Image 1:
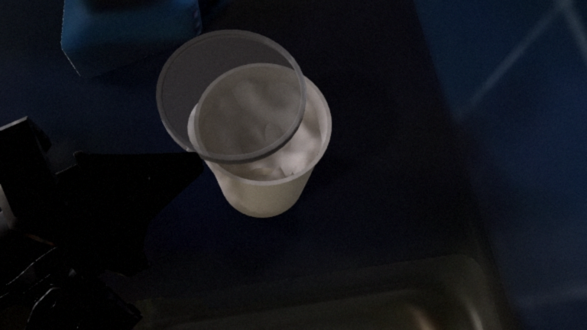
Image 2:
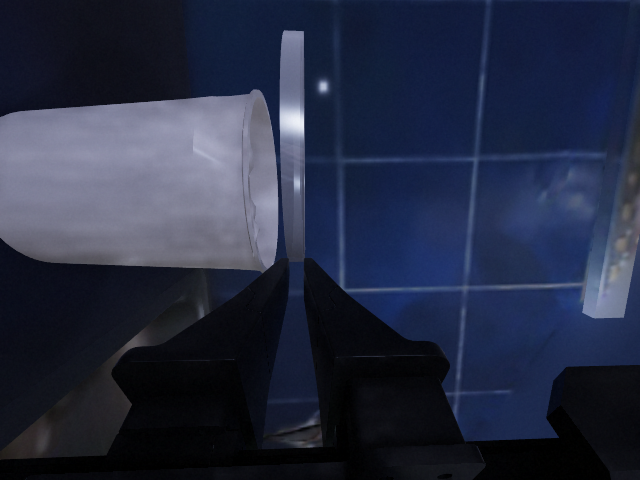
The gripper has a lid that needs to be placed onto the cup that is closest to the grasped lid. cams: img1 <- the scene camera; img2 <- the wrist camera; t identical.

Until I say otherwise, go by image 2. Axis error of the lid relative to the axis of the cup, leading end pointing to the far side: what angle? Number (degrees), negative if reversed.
-1

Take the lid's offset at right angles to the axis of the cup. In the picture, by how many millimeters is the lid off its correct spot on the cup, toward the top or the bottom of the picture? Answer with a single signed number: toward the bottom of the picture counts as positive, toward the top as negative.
-16.3 mm

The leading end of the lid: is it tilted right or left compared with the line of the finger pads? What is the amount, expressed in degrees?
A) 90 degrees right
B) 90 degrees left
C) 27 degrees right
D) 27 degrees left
B

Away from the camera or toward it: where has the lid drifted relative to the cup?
Toward it

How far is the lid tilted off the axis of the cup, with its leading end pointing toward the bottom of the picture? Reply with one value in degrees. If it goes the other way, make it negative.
-1
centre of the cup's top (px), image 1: x=263, y=120
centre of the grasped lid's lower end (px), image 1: x=233, y=96
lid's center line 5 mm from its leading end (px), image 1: x=232, y=93
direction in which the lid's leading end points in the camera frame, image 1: [-0.09, 0.36, 0.93]
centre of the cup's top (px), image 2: x=267, y=187
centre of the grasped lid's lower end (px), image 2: x=289, y=159
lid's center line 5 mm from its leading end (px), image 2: x=298, y=159
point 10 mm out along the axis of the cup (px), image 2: x=283, y=187
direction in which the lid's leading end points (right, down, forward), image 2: [-1.00, 0.00, -0.05]
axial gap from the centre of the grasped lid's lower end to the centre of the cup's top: 16.5 mm
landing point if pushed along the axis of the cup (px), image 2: x=260, y=159
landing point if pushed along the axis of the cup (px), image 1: x=234, y=106

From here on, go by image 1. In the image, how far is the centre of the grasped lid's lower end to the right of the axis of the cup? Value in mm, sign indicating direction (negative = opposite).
-23.5

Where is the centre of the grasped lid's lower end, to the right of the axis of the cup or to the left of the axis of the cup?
left
